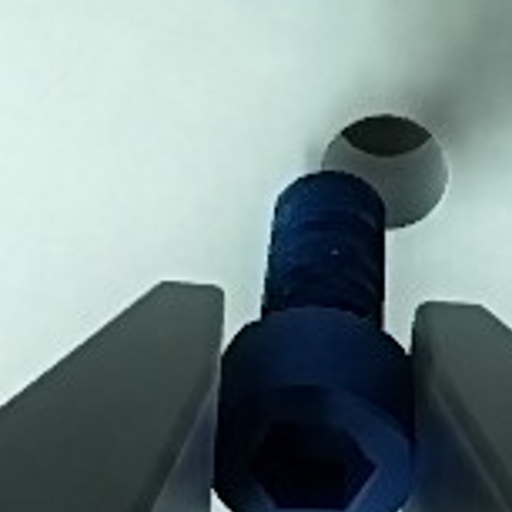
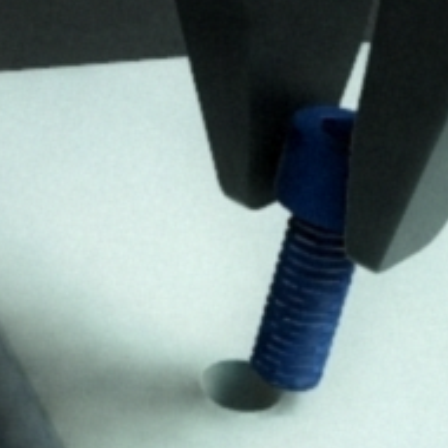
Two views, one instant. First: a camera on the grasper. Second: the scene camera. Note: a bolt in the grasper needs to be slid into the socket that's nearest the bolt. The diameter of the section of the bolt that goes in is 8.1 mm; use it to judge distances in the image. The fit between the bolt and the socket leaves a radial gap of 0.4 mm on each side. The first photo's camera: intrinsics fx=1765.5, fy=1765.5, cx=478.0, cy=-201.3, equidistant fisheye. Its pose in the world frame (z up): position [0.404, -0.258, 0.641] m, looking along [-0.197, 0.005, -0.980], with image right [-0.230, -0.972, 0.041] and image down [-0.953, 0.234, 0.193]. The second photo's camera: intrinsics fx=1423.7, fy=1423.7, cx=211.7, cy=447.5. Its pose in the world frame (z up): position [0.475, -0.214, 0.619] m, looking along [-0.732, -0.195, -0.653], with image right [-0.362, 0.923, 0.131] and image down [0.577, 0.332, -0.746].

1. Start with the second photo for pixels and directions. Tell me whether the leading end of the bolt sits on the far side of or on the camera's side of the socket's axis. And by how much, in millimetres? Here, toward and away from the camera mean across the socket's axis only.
0 mm
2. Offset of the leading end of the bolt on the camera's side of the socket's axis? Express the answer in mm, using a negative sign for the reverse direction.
0
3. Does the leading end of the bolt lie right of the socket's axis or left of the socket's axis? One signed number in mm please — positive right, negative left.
+4
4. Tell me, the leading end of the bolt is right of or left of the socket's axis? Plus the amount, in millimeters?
right, 4 mm
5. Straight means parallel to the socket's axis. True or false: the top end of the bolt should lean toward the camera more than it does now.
True
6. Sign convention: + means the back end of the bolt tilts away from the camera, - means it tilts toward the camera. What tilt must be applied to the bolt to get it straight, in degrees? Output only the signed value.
-7
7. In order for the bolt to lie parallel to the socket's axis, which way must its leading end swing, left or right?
right
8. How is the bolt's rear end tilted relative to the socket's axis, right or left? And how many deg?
right, 4 deg
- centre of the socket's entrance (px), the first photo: (385, 173)
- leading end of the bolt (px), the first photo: (330, 213)
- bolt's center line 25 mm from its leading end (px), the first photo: (313, 433)
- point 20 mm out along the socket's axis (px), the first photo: (382, 298)
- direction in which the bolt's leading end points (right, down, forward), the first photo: [-0.03, -0.32, 0.95]
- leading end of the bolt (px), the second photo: (284, 372)
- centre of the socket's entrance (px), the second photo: (241, 384)
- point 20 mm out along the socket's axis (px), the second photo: (270, 231)
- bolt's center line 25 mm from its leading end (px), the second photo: (345, 162)
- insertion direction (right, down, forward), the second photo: [-0.13, 0.75, 0.65]
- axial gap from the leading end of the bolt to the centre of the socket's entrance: 3 mm
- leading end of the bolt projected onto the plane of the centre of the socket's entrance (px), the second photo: (280, 392)
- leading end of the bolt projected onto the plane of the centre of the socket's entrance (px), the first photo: (331, 197)
